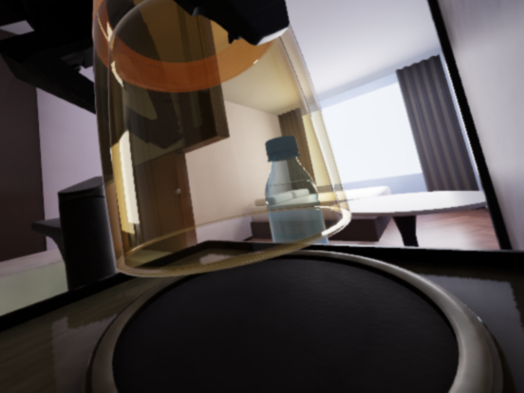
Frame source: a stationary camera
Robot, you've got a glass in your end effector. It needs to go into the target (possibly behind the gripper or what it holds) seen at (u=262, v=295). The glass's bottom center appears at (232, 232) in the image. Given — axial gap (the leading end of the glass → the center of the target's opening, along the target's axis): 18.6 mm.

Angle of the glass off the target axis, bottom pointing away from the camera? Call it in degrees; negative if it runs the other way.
0

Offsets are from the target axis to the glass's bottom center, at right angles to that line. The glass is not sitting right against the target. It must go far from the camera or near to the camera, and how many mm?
Near to the camera, by 5.0 mm.

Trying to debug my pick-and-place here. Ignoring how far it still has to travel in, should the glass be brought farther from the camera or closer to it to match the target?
Closer

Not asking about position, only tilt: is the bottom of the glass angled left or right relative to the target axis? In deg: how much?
Right, 3°

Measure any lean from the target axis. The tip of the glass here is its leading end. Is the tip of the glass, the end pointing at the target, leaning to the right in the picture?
Yes
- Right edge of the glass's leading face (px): (339, 210)
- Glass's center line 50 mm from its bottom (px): (202, 93)
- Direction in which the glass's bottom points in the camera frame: [0.21, 0.97, -0.12]
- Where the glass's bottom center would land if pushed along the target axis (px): (241, 290)
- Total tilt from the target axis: 3°
